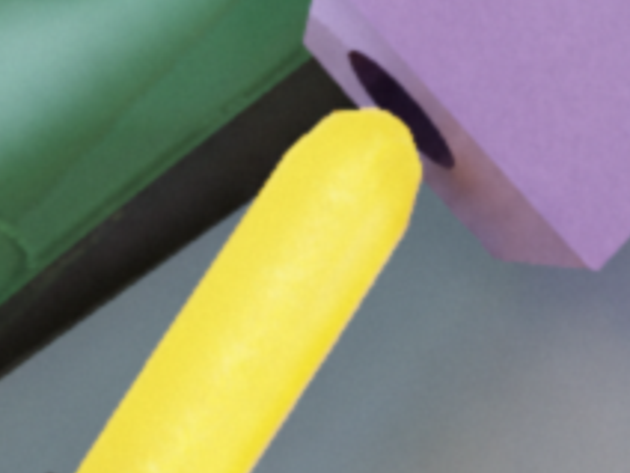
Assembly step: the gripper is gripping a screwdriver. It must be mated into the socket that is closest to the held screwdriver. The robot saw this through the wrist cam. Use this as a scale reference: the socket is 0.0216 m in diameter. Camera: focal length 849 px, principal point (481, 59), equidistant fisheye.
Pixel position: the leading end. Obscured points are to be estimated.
(390, 124)
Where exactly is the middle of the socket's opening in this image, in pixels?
(400, 110)
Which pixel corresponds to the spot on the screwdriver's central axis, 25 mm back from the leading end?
(288, 272)
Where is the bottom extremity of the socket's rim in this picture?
(453, 170)
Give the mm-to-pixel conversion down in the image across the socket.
7.2
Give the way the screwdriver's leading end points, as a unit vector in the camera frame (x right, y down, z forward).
[0.49, -0.74, 0.46]
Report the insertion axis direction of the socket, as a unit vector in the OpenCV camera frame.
[0.71, -0.63, 0.32]
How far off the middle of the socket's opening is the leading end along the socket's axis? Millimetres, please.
2 mm
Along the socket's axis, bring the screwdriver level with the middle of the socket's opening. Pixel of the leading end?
(402, 113)
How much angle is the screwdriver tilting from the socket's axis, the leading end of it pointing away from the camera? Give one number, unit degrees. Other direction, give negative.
10
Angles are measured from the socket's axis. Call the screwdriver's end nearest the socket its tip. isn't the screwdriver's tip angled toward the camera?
no
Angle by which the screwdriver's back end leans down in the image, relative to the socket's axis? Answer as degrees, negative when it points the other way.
13
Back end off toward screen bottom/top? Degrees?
Toward screen bottom, 13°
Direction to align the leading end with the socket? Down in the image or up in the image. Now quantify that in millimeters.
0 mm
